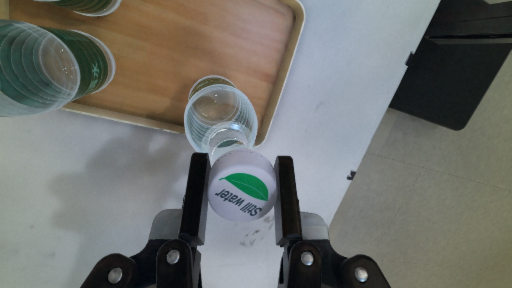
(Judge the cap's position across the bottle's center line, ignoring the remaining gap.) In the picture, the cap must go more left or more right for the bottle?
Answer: More left
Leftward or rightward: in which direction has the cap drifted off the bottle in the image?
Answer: Rightward
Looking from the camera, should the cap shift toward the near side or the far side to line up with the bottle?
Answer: Near side
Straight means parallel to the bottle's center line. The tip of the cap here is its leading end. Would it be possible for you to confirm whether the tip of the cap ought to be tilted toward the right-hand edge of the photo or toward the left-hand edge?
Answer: It ought to be tilted toward the left-hand edge.
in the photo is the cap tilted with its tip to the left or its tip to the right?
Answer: right
